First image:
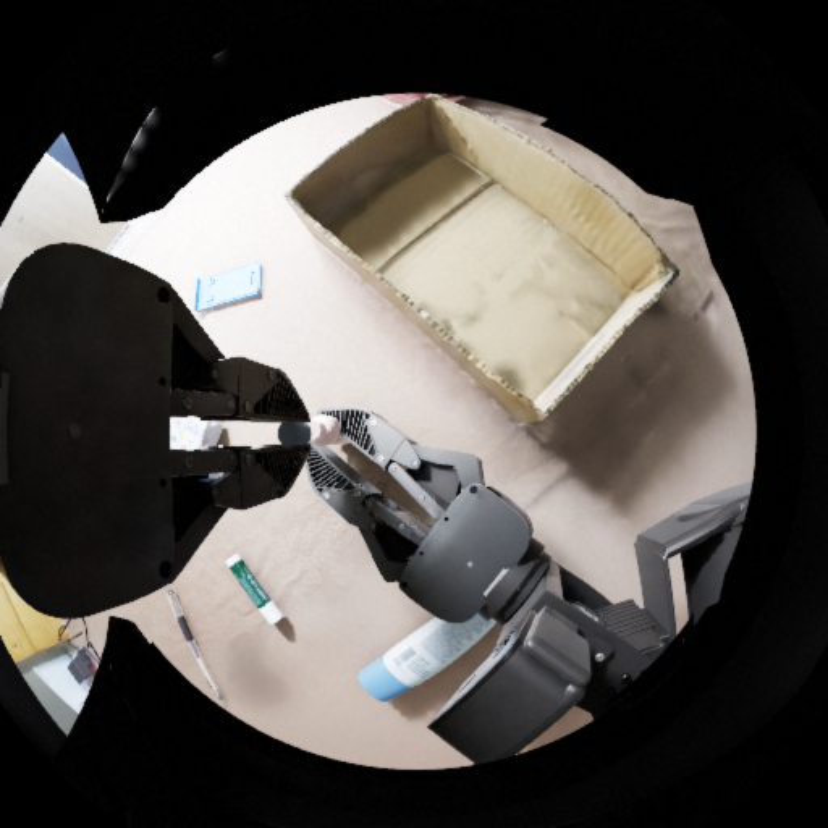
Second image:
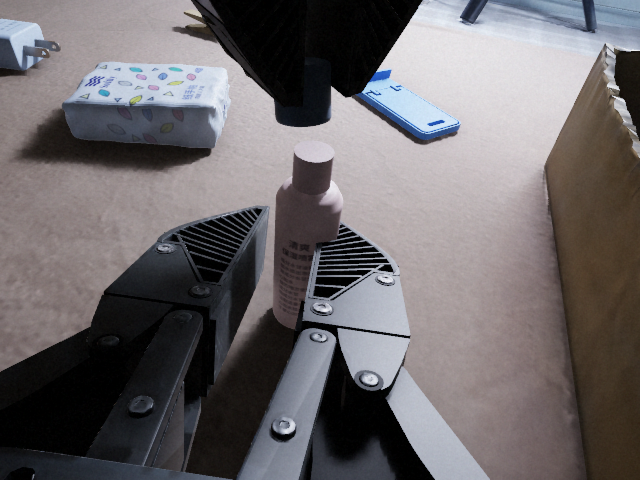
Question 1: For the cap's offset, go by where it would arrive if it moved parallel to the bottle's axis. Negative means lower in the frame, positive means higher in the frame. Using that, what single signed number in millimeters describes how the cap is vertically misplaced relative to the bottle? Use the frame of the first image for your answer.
-2.4 mm
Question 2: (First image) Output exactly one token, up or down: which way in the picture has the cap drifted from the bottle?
down
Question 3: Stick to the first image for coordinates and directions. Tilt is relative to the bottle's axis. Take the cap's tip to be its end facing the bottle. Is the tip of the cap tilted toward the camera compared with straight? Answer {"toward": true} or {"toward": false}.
{"toward": true}
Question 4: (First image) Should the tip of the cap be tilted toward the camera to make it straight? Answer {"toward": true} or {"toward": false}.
{"toward": false}
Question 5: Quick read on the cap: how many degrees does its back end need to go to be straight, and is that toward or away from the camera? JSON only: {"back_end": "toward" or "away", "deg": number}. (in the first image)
{"back_end": "toward", "deg": 14.3}
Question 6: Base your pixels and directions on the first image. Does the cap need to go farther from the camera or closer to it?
Closer to the camera, by 3.2 mm.
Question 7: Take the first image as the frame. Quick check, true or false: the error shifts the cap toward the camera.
False
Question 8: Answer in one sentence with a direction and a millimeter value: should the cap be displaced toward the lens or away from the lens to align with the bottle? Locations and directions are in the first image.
It should be displaced 3.2 mm toward the lens.
